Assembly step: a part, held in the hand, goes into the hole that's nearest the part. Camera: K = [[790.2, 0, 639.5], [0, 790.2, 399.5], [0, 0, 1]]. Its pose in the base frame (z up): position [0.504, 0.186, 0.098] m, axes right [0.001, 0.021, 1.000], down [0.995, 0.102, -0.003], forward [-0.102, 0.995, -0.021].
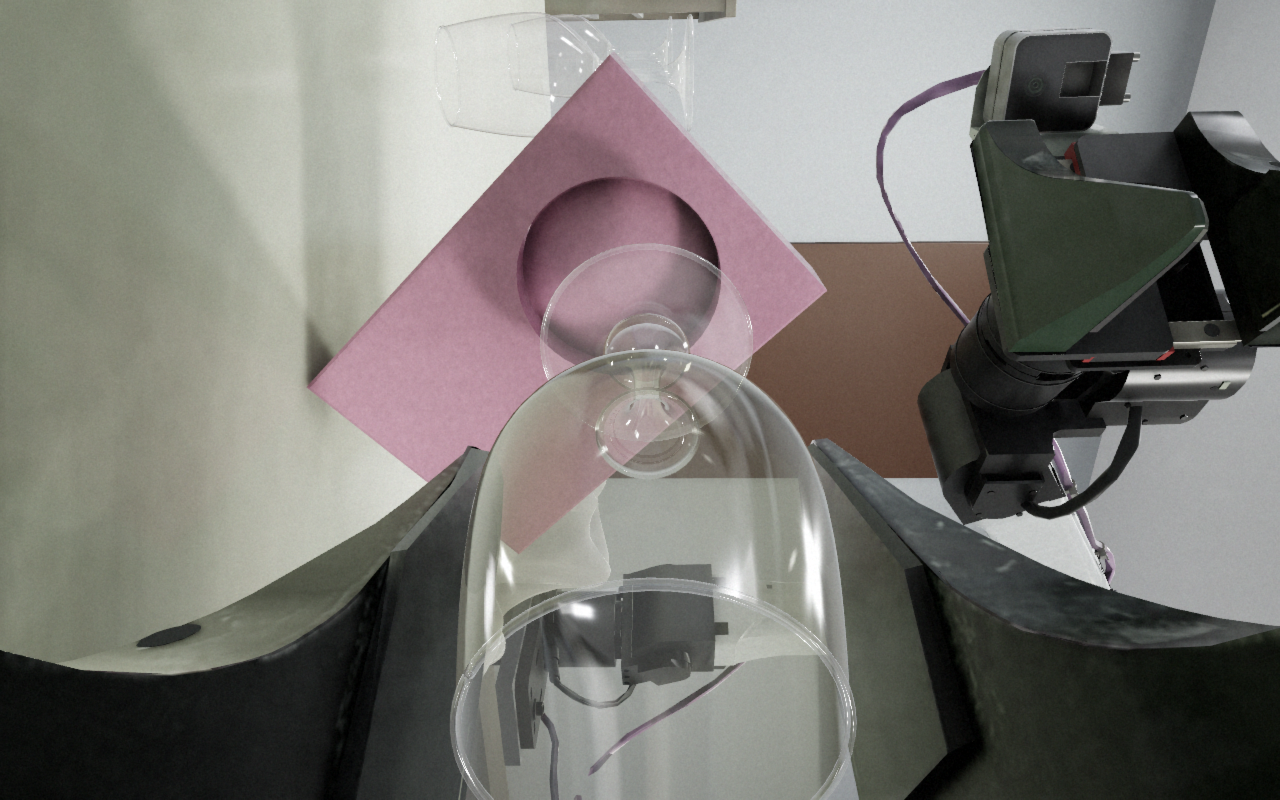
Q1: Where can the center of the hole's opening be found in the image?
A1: (618, 281)
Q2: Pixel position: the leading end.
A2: (646, 346)
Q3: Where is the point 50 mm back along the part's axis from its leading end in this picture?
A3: (647, 439)
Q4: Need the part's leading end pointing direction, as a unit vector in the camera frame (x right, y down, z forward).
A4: [0.00, -0.45, 0.89]
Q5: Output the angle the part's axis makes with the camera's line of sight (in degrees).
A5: 23°
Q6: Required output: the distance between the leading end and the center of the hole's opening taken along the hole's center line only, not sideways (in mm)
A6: 19.1 mm
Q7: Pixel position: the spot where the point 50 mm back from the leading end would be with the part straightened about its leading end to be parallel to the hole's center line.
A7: (643, 436)
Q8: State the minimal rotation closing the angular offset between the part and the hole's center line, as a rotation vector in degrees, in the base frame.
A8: [1, 0, -1]
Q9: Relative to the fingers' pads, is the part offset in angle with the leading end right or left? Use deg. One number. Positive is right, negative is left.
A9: +1
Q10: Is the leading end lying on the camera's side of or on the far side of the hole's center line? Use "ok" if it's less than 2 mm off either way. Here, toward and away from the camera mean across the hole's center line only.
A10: far side
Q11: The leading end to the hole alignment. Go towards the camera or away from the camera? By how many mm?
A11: towards, 11.1 mm
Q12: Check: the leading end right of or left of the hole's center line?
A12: right
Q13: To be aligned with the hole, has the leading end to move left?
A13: yes
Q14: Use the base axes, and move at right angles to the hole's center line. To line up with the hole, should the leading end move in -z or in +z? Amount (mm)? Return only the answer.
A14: -z, 7.8 mm
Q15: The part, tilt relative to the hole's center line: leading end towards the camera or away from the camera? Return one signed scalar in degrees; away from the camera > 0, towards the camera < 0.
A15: -1
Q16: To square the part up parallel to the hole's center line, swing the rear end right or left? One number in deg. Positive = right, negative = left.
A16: -1
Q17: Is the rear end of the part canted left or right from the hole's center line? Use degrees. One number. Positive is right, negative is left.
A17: +1
